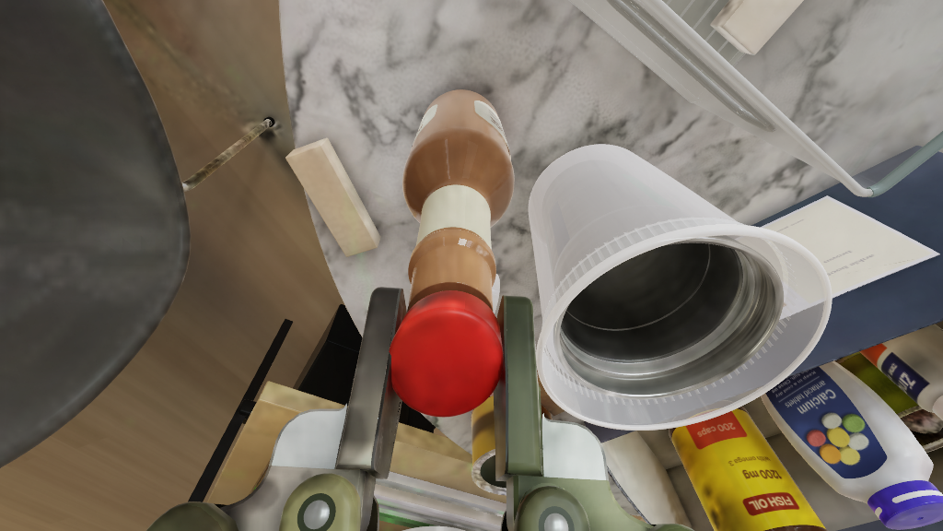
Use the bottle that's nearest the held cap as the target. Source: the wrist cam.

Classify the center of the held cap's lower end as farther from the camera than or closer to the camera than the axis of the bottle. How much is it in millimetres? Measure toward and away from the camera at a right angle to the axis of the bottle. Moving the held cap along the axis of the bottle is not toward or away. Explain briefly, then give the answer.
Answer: Leading end at [449, 341], bottle at [450, 316]
Gap along the axis ≈ 10.3 mm
Pushed straight on, it lands at [450, 311]
Its miss has a component of 5.1 px closer to the camera
Scale that way ≈ 2.91 px/mm
Offset = 5.1 / 2.91 = 1.8 mm
=> 1.8 mm closer
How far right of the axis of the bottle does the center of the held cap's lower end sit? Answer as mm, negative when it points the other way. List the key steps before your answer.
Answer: Leading end at [449, 341], bottle at [450, 316]
Gap along the axis ≈ 10.3 mm
Pushed straight on, it lands at [450, 311]
Its miss has a component of 0.3 px left
Scale that way ≈ 3.87 px/mm
Offset = 0.3 / 3.87 = 0.1 mm
=> -0.1
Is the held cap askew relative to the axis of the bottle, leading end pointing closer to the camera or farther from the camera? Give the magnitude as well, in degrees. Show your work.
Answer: If it were straight, the held cap would be seen about 46° from end-on
It's seen about 26° from end-on
Its rear end leans 46 - 26 = 20° closer to the camera, so its leading end points farther from the camera
=> 20 degrees farther
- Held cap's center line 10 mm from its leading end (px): [448, 362]
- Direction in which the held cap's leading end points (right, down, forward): [-0.03, -0.26, 0.97]
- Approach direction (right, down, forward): [-0.03, -0.57, 0.82]
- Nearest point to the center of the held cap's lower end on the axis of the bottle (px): [449, 346]
